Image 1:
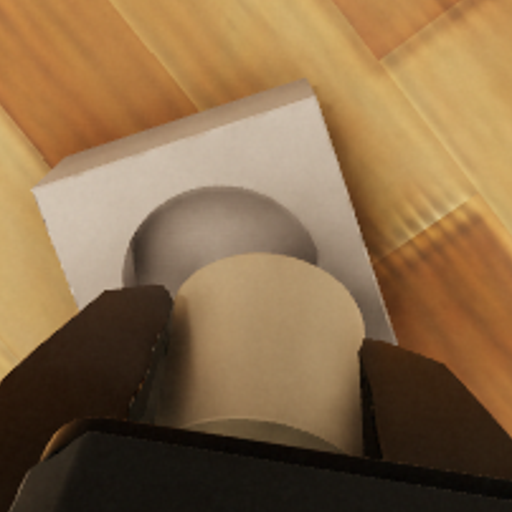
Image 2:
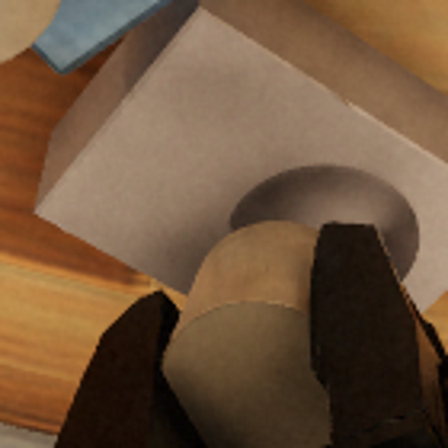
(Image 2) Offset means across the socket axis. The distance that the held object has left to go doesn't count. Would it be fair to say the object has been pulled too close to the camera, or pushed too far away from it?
pushed

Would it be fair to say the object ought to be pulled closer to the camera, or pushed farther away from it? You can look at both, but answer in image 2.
pulled

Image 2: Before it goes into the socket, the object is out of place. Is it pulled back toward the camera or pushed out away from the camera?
Pushed out

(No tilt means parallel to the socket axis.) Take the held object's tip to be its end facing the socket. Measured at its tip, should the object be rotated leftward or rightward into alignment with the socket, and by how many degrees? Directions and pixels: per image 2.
Leftward, 6°

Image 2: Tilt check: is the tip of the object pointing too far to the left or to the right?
right

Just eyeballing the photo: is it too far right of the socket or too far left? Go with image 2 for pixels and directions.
It's too far left.

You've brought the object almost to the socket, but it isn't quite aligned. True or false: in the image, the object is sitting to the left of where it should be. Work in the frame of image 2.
True

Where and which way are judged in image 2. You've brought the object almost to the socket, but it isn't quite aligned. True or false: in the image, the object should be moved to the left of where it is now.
False

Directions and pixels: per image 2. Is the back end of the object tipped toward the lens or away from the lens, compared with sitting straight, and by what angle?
Toward the lens, 17°

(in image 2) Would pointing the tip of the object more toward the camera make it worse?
No
